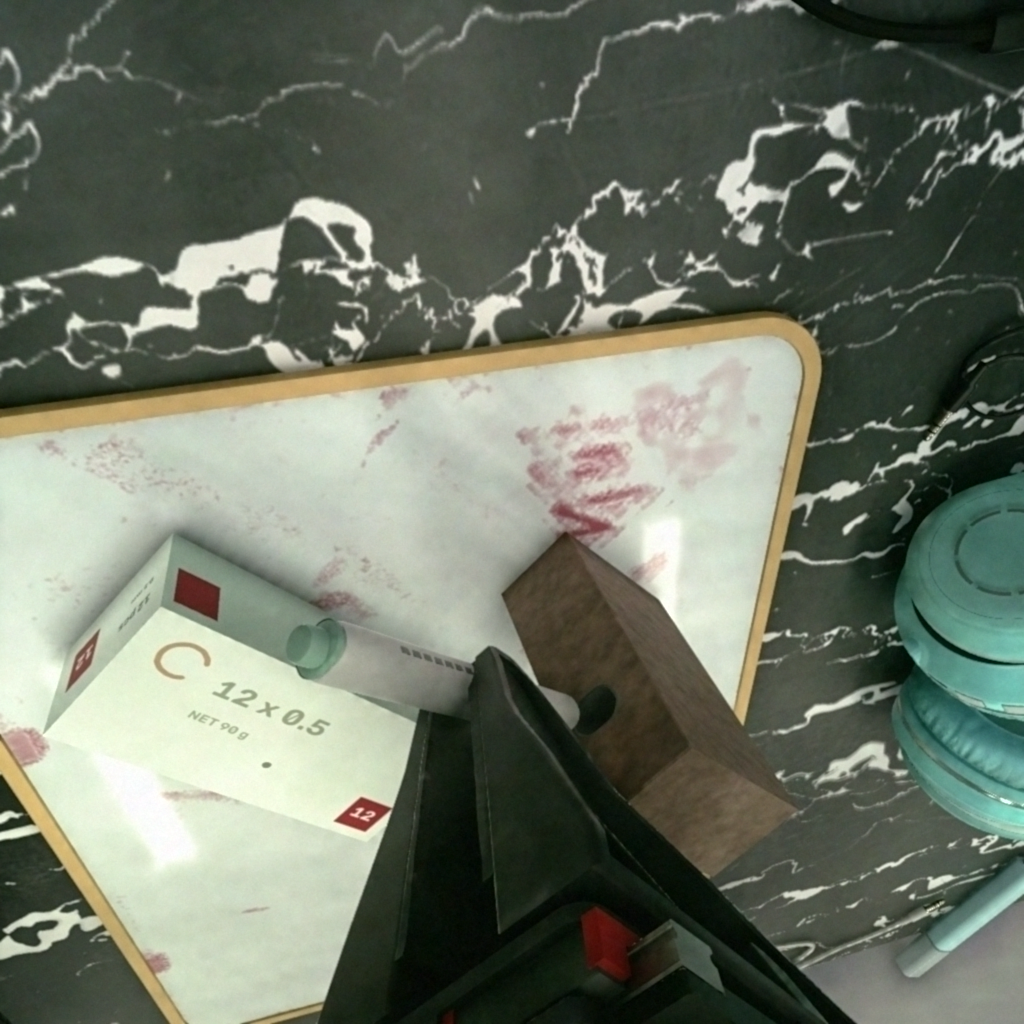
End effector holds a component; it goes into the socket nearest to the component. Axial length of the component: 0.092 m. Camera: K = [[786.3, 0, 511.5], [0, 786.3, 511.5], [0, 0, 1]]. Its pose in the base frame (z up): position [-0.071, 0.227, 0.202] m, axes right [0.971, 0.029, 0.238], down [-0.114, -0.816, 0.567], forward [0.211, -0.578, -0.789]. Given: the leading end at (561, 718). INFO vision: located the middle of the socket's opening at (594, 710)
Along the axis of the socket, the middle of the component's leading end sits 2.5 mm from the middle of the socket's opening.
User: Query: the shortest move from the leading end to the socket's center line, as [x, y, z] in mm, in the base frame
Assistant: [6.3, 6.5, 3.1]
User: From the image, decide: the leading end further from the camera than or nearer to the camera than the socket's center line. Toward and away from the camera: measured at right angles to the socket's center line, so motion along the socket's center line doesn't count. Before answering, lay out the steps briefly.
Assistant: Leading end at (561, 718), socket at (594, 710)
Gap along the axis ≈ 2.5 mm
Pushed straight in, it lands at (567, 721)
Its miss has a component of 19.5 px further from the camera
Scale that way ≈ 2.66 px/mm
Offset = 19.5 / 2.66 = 7.3 mm
Answer: Further
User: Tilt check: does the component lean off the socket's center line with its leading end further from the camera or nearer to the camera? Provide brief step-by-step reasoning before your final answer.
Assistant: If it were straight, the component would be seen about 46° from end-on
It's seen about 34° from end-on
Its tail end leans 46 - 34 = 12° nearer to the camera, so its leading end points further from the camera
Answer: Further
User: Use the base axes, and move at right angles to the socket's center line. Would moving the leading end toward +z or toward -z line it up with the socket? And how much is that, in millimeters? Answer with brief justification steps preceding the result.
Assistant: Move toward the bottom of the picture ≈ -6.1 mm, along [-0.59, -0.61, 0.52]
Move further from the camera ≈ -7.4 mm, along [-0.36, -0.38, -0.85]
z: -6.1 × 0.52 + -7.4 × -0.85 = 3.1 mm
Answer: +z, 3.1 mm
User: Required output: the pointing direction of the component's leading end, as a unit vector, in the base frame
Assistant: [0.69, -0.69, -0.24]
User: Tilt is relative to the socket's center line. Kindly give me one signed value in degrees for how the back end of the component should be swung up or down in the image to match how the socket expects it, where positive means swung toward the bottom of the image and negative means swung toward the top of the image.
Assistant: -6°
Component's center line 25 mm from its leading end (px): (507, 703)
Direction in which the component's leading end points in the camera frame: [0.59, 0.35, 0.73]
